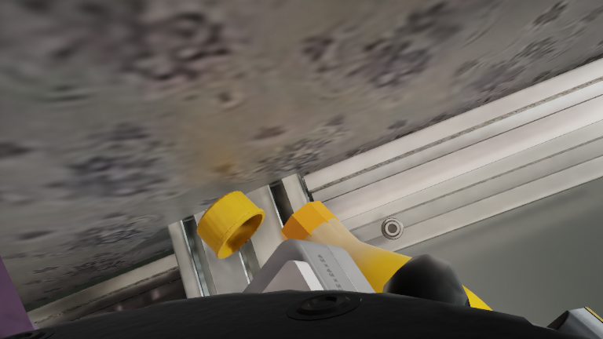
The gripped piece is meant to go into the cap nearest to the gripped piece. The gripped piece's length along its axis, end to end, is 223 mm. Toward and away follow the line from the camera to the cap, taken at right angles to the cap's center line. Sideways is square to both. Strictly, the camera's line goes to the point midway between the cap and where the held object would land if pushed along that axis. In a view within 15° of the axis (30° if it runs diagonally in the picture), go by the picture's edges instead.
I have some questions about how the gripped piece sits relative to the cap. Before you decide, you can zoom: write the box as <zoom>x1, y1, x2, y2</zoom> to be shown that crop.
<zoom>180, 100, 360, 280</zoom>
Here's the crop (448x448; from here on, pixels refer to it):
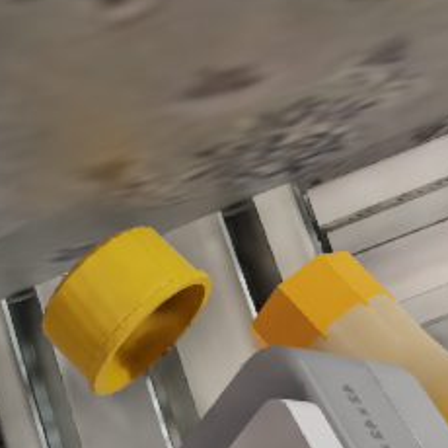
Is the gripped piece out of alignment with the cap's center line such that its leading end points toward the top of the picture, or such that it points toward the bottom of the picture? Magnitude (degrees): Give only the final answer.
Up, 5°
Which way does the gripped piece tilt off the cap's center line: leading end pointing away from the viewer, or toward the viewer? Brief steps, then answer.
If it were straight, the gripped piece would be seen about 79° from end-on
It's seen about 70° from end-on
Its rear end leans 79 - 70 = 9° toward the viewer, so its leading end points away from the viewer
Answer: Away
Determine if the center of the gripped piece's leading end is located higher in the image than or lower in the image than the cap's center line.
Higher
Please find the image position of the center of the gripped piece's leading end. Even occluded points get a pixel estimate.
[299, 298]
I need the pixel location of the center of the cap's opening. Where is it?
[155, 336]
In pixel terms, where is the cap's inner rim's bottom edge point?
[105, 388]
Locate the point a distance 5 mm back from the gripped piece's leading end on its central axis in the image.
[315, 315]
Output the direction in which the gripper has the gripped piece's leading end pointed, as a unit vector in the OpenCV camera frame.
[-0.64, -0.64, 0.43]
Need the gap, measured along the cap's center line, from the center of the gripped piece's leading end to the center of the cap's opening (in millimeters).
16.8 mm
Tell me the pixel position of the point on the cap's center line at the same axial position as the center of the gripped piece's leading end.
[212, 393]
